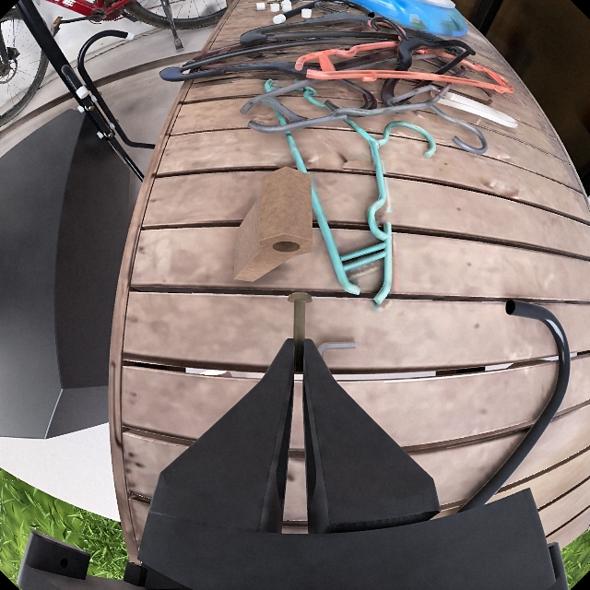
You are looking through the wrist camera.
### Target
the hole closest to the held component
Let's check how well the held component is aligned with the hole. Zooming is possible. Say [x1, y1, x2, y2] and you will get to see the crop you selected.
[180, 160, 410, 390]
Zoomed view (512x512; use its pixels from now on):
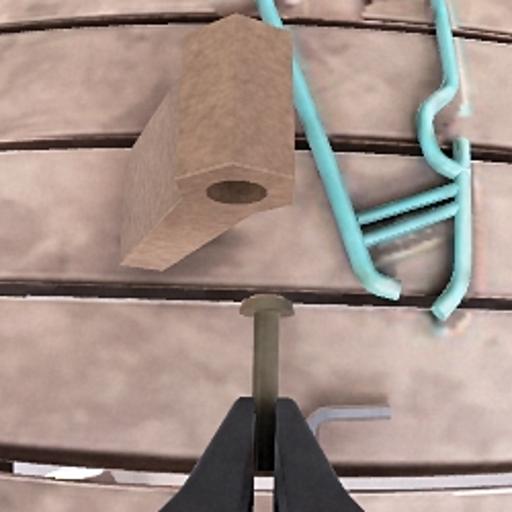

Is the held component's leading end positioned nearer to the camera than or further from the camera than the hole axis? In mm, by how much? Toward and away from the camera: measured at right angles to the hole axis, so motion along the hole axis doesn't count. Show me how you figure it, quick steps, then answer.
Leading end at (267, 297), hole at (236, 193)
Gap along the axis ≈ 21.6 mm
Pushed straight in, it lands at (267, 186)
Its miss has a component of 6.6 px nearer to the camera
Scale that way ≈ 2.03 px/mm
Offset = 6.6 / 2.03 = 3.3 mm
Answer: 3.3 mm nearer

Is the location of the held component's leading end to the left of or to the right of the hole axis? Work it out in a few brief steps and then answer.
Leading end at (267, 297), hole at (236, 193)
Gap along the axis ≈ 21.6 mm
Pushed straight in, it lands at (267, 186)
Its miss has a component of 31.1 px to the right
Scale that way ≈ 5.15 px/mm
Offset = 31.1 / 5.15 = 6.0 mm
Answer: Right

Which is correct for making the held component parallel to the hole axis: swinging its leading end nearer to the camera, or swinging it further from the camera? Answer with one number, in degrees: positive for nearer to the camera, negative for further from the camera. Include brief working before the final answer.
If it were straight, the held component would be seen about 77° from end-on
It's seen about 78° from end-on
Its tail end leans 78 - 77 = 1° further from the camera, so its leading end points nearer to the camera
Answer: -1

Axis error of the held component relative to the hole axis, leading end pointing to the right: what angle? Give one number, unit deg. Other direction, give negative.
+1

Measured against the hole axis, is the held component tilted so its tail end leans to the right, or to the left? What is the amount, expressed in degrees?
1 deg left

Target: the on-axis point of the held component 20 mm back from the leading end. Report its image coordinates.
(265, 408)

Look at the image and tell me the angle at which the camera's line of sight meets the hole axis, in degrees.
67

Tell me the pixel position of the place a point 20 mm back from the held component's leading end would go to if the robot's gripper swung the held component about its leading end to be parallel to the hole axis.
(266, 408)
